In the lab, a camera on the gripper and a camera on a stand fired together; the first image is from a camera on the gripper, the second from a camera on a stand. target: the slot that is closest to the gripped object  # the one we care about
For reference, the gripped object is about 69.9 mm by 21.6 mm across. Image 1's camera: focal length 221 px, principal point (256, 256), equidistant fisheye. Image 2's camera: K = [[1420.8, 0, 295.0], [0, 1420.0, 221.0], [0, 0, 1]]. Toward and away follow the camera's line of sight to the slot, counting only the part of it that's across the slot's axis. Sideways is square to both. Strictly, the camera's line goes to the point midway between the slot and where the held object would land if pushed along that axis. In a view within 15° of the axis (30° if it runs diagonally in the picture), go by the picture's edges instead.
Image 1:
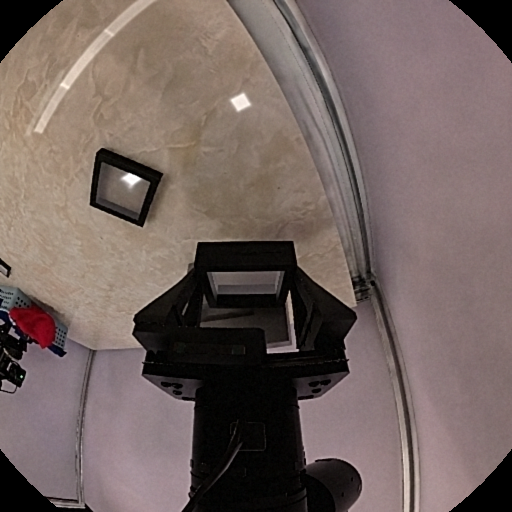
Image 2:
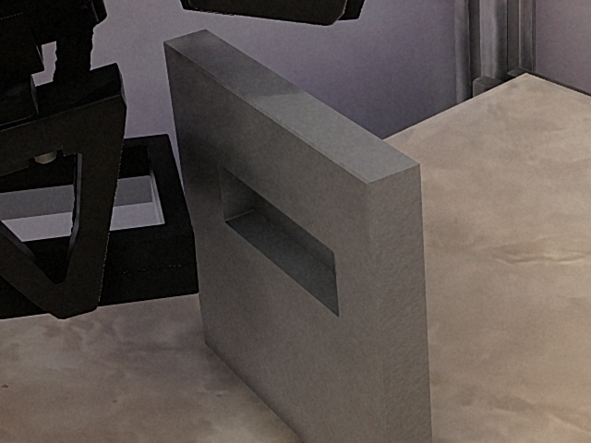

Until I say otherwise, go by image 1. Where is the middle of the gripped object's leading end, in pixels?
(246, 298)

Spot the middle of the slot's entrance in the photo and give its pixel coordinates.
(222, 310)

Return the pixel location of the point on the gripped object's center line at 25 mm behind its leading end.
(246, 285)

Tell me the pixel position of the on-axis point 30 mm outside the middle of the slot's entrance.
(208, 296)

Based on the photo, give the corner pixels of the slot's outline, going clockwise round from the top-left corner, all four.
(195, 305), (253, 294), (254, 314), (192, 323)

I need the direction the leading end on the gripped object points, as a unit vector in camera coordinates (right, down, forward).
[-0.02, 0.61, 0.79]

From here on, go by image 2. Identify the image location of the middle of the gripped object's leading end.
(183, 209)

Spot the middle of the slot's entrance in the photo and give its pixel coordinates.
(275, 235)

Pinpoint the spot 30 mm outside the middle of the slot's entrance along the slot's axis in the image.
(188, 268)

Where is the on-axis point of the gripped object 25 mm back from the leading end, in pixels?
(104, 218)

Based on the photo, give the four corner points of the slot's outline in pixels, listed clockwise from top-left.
(216, 161), (334, 252), (339, 318), (224, 221)

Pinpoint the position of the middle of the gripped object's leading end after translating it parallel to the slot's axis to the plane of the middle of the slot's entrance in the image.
(224, 194)

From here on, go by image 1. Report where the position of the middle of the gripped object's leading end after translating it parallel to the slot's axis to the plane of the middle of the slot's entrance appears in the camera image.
(251, 305)

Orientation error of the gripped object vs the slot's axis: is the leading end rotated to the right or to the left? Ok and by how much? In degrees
14° left

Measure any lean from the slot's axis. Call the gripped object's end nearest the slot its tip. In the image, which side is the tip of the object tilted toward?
Left

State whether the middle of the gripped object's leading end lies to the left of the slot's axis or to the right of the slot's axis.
Right

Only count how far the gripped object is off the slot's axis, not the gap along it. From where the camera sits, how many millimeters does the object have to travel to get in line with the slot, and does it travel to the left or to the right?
26 mm, to the left

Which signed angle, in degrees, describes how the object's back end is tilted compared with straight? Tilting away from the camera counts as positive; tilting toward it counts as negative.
-15°

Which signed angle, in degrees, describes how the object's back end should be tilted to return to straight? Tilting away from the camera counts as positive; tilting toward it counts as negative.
+15°
